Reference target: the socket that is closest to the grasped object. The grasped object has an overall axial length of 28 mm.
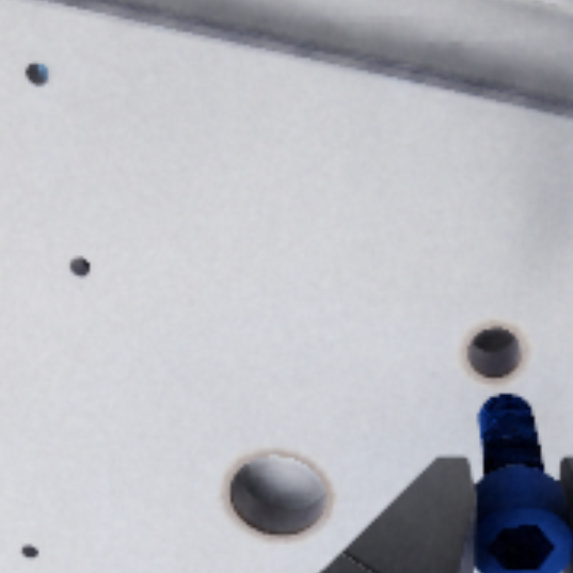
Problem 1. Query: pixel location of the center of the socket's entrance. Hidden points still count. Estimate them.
(494, 353)
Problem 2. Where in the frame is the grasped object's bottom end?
(505, 414)
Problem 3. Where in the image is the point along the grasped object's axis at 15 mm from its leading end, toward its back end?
(513, 479)
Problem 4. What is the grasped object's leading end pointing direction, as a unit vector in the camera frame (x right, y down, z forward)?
[0.02, -0.50, 0.87]
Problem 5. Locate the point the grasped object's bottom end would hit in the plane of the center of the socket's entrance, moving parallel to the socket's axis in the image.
(495, 344)
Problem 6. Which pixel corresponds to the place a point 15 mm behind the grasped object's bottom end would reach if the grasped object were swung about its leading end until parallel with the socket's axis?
(513, 474)
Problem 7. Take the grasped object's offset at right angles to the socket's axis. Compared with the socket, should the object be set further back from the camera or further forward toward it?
Further back
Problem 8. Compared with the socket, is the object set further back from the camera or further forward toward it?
Further forward
